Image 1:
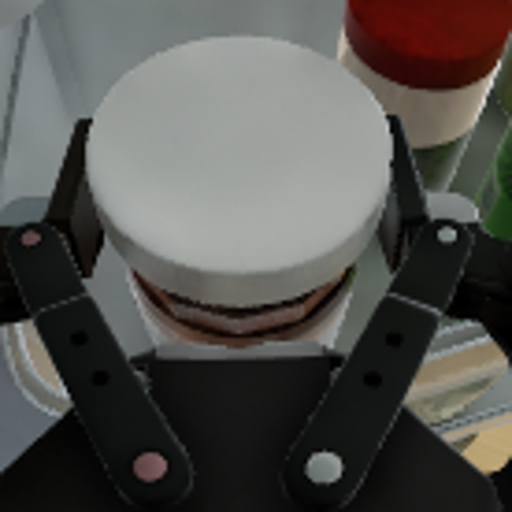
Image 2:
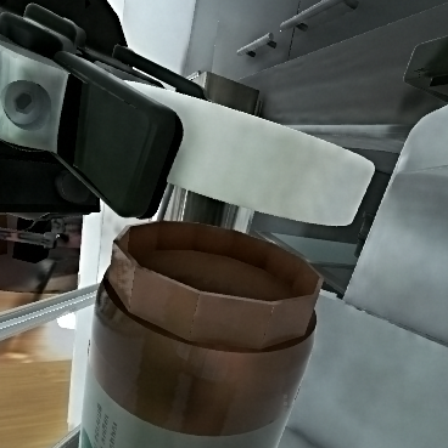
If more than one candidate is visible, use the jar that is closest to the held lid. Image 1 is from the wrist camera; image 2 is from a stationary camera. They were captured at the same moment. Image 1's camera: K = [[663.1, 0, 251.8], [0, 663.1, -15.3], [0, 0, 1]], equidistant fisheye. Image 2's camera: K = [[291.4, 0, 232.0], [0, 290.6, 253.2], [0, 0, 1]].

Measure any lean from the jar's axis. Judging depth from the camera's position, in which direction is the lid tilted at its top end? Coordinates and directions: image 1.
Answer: Away from the camera's position
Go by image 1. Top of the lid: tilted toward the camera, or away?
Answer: Away
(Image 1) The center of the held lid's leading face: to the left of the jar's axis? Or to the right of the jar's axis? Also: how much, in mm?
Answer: 0.2 mm right
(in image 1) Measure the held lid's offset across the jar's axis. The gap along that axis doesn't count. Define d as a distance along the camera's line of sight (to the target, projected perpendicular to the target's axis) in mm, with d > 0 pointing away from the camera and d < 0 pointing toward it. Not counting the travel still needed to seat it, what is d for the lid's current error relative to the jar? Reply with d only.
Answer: -2.6
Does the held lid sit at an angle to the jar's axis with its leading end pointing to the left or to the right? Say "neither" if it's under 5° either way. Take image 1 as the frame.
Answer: neither
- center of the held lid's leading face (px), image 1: (239, 175)
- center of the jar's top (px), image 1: (240, 209)
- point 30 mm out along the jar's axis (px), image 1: (238, 151)
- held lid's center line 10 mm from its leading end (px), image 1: (239, 151)
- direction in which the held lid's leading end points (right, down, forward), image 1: [-0.01, 0.79, 0.61]
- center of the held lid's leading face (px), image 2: (232, 180)
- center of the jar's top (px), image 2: (223, 251)
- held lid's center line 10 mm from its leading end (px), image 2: (242, 147)
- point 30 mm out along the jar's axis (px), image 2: (245, 157)
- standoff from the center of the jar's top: 22.7 mm
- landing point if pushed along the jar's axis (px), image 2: (216, 248)
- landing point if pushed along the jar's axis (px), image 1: (241, 217)
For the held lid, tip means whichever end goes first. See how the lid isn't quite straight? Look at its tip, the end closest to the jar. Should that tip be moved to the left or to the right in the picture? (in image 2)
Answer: Right
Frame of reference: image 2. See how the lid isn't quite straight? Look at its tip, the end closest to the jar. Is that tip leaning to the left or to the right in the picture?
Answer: Left
